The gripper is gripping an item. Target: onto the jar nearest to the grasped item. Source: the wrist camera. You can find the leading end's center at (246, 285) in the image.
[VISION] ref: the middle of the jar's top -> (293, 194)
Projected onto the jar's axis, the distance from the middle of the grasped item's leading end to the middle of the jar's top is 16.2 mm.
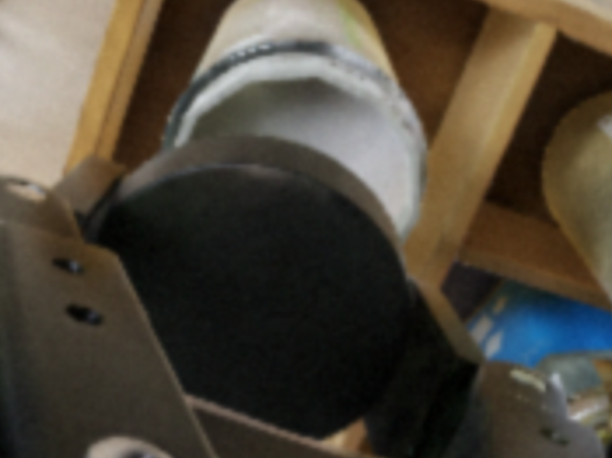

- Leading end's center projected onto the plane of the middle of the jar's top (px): (251, 242)
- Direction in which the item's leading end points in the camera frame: [0.02, -0.34, 0.94]
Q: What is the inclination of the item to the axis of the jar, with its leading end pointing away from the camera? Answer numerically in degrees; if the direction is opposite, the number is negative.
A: -1
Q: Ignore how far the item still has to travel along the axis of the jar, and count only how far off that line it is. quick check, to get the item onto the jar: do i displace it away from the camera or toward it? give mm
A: toward the camera, 9.5 mm
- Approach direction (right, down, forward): [0.01, -0.33, 0.94]
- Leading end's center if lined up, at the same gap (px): (292, 233)
